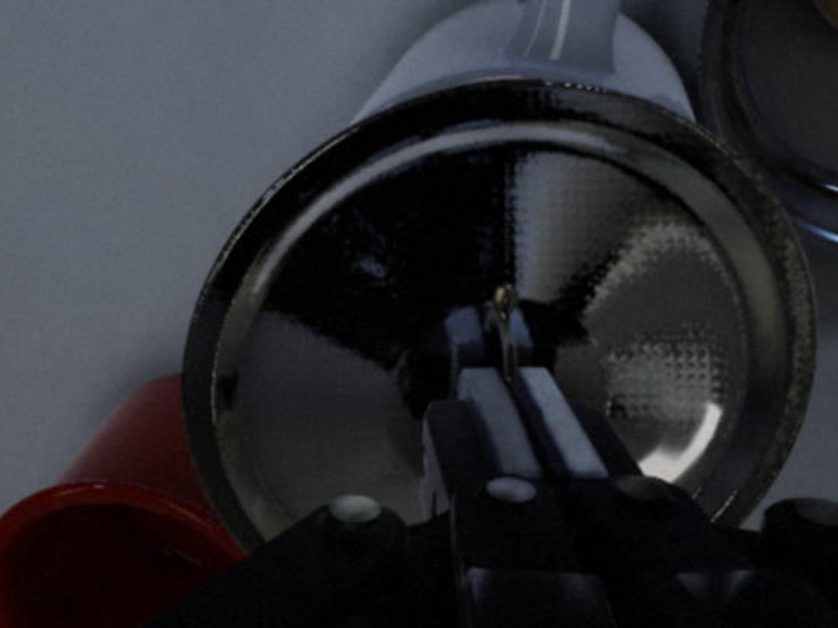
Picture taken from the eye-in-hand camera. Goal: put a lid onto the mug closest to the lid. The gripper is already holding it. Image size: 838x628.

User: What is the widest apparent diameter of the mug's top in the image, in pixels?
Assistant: 457 px
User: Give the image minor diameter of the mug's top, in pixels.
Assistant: 419 px
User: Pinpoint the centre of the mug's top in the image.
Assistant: [496, 301]
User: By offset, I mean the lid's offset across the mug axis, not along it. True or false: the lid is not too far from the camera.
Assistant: False
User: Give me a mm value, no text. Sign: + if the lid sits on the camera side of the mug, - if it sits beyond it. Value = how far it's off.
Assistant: -4
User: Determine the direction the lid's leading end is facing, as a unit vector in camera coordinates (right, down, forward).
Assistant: [0.01, -0.50, 0.87]
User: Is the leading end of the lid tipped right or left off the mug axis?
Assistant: left
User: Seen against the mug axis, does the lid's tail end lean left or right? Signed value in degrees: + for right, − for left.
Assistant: +13.9
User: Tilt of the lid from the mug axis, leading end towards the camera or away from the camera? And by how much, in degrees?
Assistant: away, 1.0°
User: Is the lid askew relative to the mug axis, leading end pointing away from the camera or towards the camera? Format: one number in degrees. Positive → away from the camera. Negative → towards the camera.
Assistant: +1.0
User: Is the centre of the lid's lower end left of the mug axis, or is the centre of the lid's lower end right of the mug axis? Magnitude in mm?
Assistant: right, 2 mm
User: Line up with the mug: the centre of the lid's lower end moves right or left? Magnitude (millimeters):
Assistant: left, 2 mm
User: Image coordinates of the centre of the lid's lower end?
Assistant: [492, 391]
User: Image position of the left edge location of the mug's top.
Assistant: [279, 267]
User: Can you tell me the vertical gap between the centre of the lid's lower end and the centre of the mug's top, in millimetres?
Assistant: 29 mm
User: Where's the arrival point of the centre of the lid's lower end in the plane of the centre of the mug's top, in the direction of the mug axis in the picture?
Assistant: [504, 322]
